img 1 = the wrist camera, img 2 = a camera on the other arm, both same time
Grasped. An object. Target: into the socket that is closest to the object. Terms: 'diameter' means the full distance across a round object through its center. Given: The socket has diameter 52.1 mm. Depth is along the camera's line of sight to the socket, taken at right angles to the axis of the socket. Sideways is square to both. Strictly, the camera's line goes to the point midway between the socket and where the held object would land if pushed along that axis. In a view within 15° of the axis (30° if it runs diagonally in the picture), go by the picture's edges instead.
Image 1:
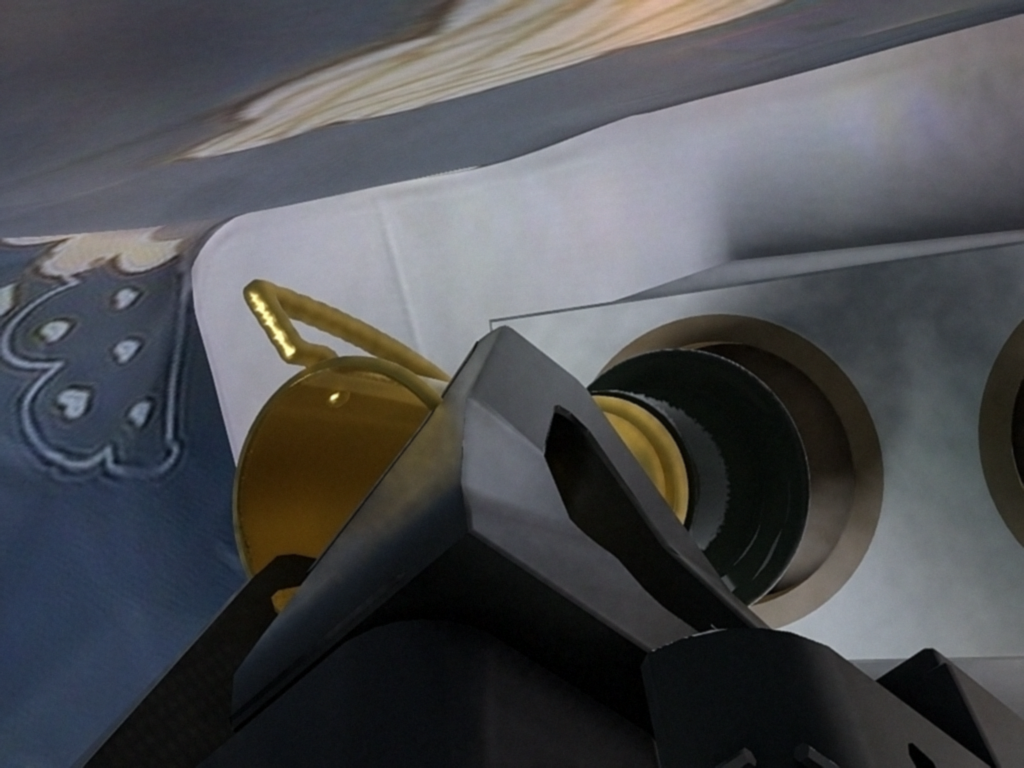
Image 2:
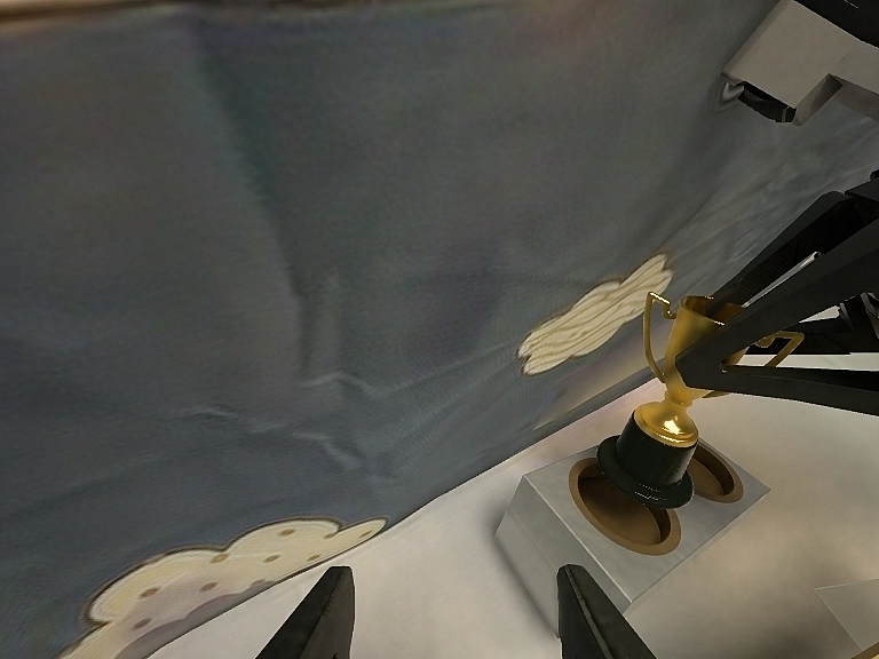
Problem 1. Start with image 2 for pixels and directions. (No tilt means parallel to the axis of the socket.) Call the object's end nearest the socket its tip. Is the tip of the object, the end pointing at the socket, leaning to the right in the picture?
Yes

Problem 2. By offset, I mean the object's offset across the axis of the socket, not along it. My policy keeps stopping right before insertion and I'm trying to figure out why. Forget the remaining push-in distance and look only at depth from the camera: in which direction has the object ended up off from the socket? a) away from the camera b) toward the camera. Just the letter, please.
b

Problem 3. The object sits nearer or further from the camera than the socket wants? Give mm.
Nearer, 1 mm.

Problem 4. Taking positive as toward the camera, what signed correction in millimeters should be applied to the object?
-1 mm
